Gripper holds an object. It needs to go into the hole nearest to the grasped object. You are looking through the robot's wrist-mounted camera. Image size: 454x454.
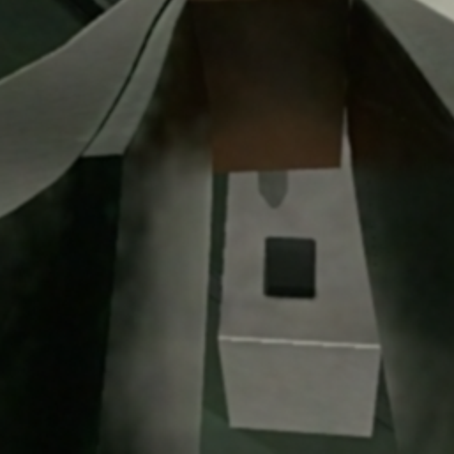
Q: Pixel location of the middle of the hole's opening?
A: (289, 267)
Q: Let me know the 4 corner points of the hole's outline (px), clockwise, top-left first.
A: (264, 236), (316, 238), (315, 299), (262, 296)
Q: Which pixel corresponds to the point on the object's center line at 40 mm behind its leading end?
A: (266, 26)
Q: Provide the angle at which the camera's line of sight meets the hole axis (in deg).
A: 28 deg
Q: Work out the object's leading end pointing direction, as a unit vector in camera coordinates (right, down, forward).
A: [0.11, 0.64, 0.76]
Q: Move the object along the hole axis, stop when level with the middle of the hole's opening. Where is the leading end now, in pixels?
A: (278, 299)
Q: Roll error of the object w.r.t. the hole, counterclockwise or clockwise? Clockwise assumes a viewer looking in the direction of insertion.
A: Counterclockwise
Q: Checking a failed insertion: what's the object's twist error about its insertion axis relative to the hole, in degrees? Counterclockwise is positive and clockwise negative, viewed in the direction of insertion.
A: 5°
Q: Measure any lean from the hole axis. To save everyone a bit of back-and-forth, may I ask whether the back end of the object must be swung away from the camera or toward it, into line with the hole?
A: Away
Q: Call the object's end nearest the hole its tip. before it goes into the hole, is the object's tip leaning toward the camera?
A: no
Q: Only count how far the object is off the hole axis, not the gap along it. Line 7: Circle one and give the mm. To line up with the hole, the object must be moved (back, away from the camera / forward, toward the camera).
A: Back, away from the camera, 6 mm
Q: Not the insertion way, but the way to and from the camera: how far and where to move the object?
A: 6 mm farther from the camera
